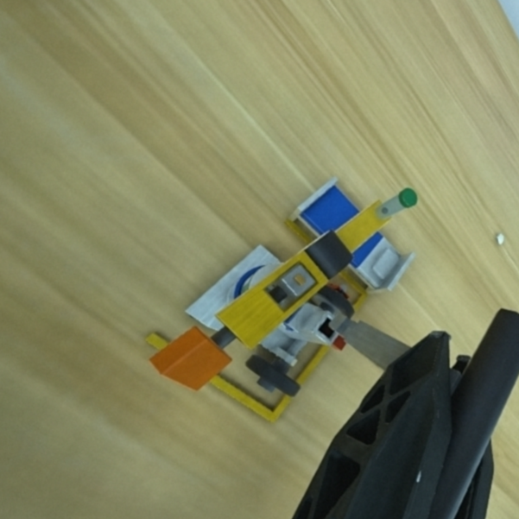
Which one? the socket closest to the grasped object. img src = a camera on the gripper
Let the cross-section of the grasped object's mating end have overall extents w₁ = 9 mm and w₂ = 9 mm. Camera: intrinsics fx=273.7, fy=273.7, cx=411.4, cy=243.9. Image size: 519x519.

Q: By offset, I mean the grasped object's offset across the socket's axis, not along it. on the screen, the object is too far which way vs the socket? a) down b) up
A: b

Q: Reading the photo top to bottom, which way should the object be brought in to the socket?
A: Toward the bottom

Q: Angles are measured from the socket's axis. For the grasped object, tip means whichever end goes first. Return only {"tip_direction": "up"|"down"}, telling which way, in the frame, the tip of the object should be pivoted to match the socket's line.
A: {"tip_direction": "down"}

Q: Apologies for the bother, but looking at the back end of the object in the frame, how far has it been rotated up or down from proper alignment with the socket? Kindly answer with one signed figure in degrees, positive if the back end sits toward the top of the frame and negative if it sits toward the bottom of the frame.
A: -12.8°

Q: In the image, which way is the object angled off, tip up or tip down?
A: Tip up
